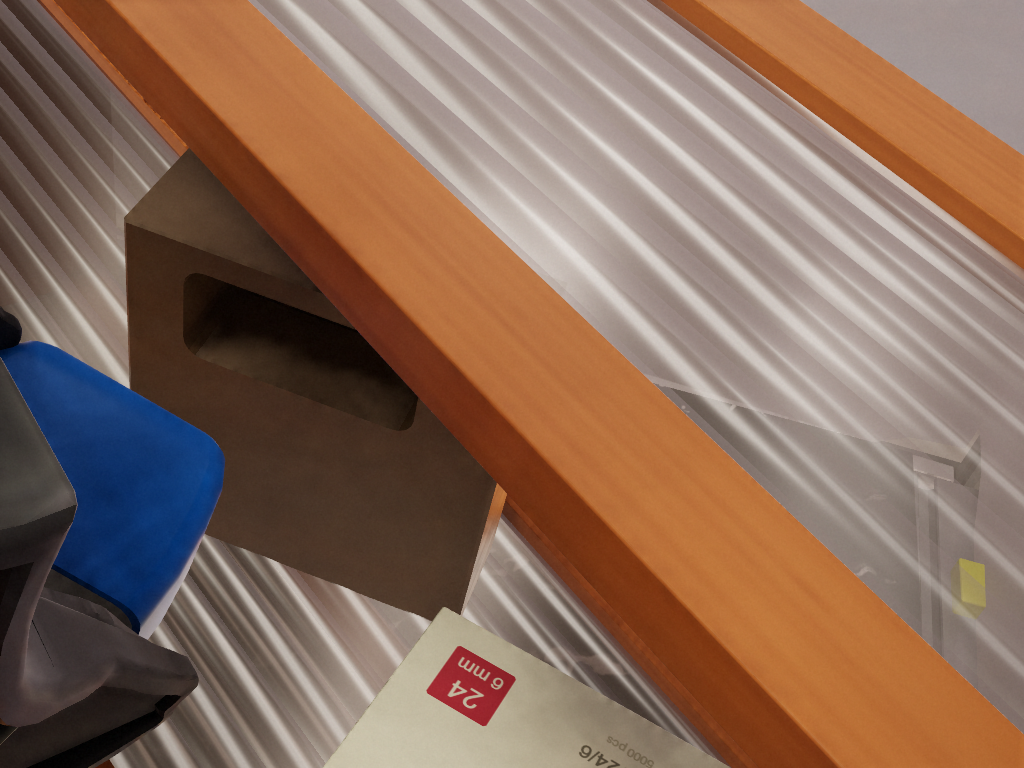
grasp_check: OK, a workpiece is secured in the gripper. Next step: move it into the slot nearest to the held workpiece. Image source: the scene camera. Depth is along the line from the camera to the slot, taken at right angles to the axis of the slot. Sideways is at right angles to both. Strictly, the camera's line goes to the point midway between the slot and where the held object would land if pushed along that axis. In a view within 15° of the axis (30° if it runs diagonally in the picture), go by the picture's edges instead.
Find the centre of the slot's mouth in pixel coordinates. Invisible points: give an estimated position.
[299, 353]
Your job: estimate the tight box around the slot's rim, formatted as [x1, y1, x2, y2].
[182, 266, 426, 436]
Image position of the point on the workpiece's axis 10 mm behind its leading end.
[89, 458]
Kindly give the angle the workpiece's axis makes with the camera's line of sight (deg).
53.9
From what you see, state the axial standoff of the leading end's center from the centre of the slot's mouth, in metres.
0.0341
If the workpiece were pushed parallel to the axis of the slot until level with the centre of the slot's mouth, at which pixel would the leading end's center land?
[220, 294]
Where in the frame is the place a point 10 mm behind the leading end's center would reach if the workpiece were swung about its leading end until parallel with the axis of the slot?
[91, 460]
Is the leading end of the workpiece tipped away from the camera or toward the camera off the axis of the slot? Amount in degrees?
1.2° away
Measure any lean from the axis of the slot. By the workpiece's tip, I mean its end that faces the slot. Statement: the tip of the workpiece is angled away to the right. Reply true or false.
true
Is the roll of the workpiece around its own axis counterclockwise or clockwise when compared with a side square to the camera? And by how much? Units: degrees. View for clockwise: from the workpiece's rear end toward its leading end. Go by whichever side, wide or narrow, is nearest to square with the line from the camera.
14.1° counterclockwise
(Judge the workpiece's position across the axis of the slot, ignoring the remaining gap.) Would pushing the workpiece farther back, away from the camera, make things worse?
No
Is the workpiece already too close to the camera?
Yes
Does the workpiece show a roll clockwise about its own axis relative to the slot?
yes
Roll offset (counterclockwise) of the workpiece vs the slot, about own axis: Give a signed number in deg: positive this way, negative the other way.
-12.5
